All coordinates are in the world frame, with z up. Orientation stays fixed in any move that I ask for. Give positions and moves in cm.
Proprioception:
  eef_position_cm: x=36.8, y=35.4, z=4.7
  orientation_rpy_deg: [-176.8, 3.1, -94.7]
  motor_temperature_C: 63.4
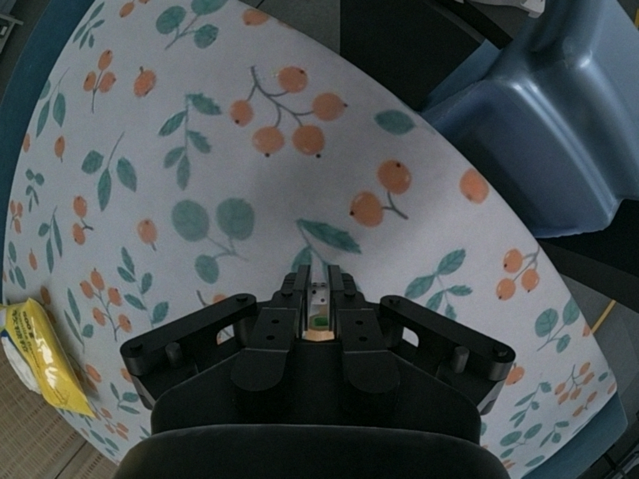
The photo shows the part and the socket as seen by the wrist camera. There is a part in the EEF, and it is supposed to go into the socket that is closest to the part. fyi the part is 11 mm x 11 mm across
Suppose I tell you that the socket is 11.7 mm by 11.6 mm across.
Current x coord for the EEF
36.8 cm
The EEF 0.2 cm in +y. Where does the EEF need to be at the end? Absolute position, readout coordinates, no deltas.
x=36.8, y=35.6, z=4.7
